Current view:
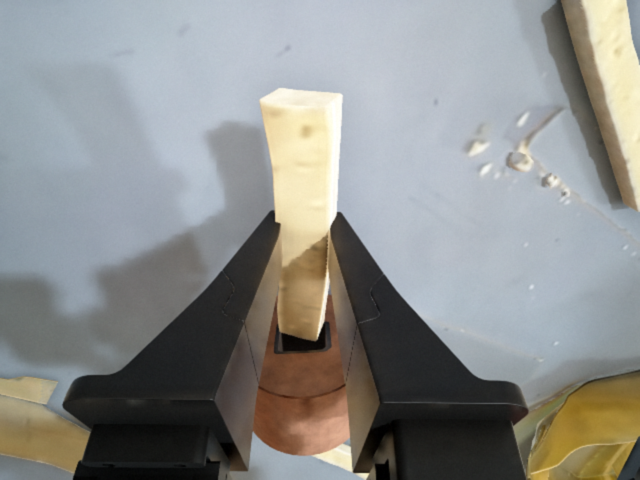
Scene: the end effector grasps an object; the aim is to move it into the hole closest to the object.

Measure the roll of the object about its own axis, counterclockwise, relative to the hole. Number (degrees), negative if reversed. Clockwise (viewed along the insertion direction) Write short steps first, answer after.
Across its leading end, its midline runs from [283, 322] to [320, 332]
Matched to the hole, that would run from [282, 327] to [321, 326]
So it's rolled about 20° clockwise
Answer: -20
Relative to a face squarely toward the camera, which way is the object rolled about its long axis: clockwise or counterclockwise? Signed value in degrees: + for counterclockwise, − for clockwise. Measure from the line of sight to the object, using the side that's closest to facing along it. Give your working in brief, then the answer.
Across its leading end, its midline runs from [283, 322] to [320, 332]
Square to the camera, that would run from [282, 327] to [321, 326]
So it's rolled about 19° clockwise
Answer: -19
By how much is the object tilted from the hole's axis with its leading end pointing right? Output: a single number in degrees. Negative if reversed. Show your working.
Leading end at [302, 327]
50 mm back along its center line: [301, 239]
If it were straight, that would be at [297, 225]
The difference has a component of 3.7 px right
At about 3.02 px/mm, that's 3.7 / 3.02 = 1.2 mm
Its rear end leans asin(1.2 / 50) = 1° that way, so its leading end points left
Answer: -1
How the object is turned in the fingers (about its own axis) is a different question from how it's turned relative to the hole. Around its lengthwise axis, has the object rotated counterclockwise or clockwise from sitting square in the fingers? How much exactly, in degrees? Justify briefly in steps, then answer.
Across its leading end, its midline runs from [283, 322] to [320, 332]
Square in the fingers, that would run from [282, 326] to [321, 327]
So it's rolled about 17° clockwise
Answer: 17° clockwise
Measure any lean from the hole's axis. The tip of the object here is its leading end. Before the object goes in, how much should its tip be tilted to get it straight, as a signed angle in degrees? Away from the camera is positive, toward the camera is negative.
-9°
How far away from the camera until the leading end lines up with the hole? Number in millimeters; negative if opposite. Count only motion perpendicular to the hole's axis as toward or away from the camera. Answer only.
-0.8
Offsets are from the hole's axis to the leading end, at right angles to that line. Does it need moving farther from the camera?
No.
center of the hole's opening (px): [302, 337]
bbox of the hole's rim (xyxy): [278, 323, 327, 351]
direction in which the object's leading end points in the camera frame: [-0.03, 0.71, 0.70]
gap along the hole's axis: 5.0 mm
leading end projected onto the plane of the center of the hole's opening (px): [302, 335]
